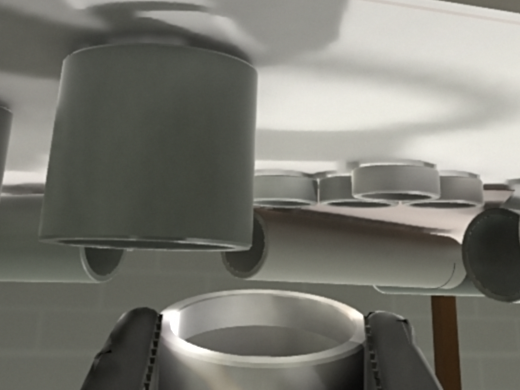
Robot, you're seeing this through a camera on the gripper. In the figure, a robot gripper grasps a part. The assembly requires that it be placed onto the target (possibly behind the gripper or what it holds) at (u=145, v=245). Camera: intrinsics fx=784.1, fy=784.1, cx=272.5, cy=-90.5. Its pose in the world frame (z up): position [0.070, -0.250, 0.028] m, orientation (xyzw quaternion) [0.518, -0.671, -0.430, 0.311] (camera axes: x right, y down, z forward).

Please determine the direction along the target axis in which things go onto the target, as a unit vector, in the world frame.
[0.00, 0.00, -1.00]

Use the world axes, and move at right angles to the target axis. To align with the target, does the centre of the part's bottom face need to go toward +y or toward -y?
+y

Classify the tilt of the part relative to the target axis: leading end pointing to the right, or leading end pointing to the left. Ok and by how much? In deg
1.3° left

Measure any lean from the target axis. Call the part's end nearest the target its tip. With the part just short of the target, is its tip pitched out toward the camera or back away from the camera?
Out toward the camera

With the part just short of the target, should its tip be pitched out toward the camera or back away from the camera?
Back away from the camera

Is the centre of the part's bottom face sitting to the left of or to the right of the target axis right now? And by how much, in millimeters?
15 mm right

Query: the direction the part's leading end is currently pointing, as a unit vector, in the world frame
[0.26, -0.07, -0.96]

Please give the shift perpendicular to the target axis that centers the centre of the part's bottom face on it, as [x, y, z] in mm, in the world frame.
[5.6, 13.6, 0.0]
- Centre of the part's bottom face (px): (263, 321)
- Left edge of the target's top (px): (37, 241)
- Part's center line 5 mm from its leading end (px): (261, 366)
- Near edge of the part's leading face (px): (271, 364)
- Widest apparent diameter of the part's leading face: 220 px
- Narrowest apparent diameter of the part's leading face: 75 px
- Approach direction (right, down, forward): [0.03, -0.90, 0.44]
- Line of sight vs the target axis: 87.6°
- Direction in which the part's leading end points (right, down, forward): [0.03, -0.98, 0.18]
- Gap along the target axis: 8 mm
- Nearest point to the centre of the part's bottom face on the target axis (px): (139, 318)
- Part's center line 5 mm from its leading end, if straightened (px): (261, 369)
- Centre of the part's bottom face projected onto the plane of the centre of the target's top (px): (265, 249)
